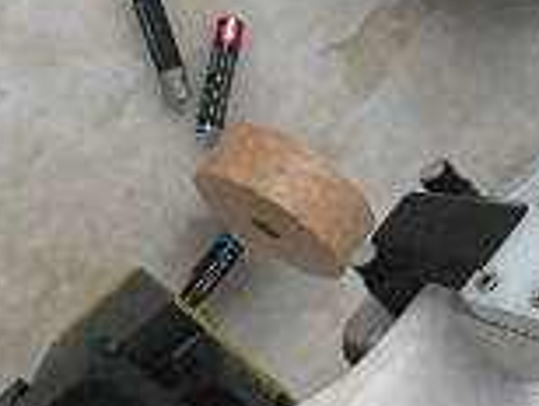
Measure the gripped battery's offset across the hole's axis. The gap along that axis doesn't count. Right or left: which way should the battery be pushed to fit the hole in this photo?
It should be pushed to the right.

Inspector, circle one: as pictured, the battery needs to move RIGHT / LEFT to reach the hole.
Right
